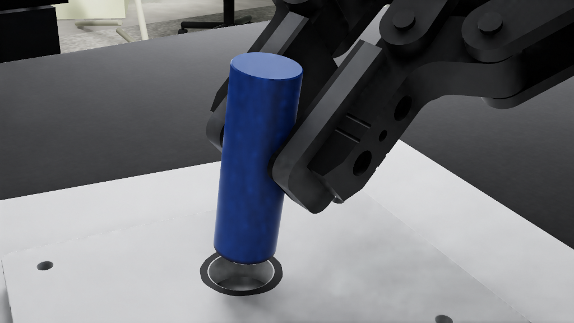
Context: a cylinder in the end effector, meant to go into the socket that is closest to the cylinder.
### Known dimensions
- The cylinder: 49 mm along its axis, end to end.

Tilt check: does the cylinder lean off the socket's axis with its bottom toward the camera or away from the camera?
Away
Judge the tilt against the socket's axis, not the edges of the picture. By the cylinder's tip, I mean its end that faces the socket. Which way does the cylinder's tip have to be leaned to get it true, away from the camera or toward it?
Toward
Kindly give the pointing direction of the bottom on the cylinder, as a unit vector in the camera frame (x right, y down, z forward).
[-0.13, 0.87, 0.48]
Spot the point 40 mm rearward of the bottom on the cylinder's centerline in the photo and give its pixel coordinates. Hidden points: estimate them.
(262, 102)
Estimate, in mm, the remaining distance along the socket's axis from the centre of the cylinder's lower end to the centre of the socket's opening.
8.5 mm
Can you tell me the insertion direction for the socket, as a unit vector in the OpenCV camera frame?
[-0.03, 0.90, 0.43]
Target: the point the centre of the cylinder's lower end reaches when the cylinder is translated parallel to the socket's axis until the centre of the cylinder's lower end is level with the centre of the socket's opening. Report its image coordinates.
(244, 274)
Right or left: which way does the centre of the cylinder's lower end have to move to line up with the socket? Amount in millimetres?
Left, 0.9 mm
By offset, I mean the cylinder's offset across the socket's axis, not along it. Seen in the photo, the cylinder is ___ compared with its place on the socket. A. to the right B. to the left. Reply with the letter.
A
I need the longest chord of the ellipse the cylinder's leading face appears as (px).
63 px
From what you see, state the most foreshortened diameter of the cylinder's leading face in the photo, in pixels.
38 px
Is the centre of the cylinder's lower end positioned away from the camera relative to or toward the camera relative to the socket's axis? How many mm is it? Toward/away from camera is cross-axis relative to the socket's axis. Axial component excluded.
Toward, 1.7 mm
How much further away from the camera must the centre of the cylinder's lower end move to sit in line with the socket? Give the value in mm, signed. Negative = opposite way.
1.7
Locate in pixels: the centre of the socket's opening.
(241, 270)
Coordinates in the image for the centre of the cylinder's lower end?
(244, 246)
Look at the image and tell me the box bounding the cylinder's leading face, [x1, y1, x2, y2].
[213, 227, 276, 266]
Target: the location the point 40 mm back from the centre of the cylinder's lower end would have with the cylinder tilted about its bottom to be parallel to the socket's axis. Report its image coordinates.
(245, 97)
